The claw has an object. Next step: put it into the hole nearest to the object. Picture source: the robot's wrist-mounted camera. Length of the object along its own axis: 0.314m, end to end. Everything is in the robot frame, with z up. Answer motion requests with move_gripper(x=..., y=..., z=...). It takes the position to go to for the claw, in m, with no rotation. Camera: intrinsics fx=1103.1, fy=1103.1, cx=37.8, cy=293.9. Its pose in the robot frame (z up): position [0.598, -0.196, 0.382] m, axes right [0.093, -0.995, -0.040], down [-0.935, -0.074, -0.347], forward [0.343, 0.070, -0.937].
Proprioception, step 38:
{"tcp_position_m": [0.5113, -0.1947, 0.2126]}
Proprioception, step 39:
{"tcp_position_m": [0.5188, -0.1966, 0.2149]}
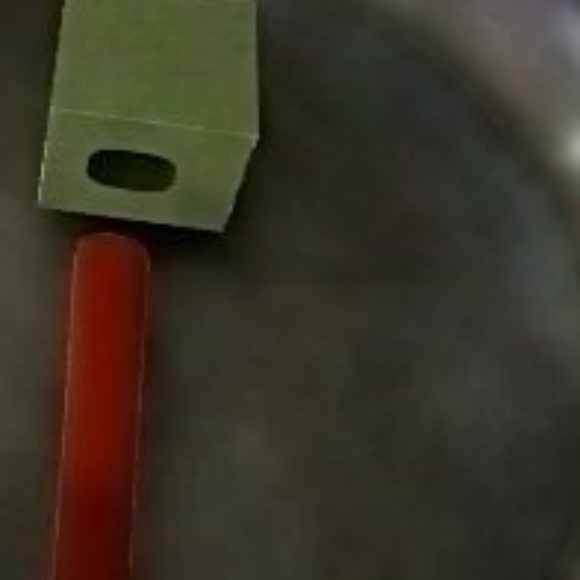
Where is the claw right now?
[0.5188, -0.1966, 0.2149]

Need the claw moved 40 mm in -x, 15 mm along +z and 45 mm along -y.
move_gripper(x=0.4788, y=-0.2416, z=0.2299)

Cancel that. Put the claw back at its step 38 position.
move_gripper(x=0.5113, y=-0.1947, z=0.2126)
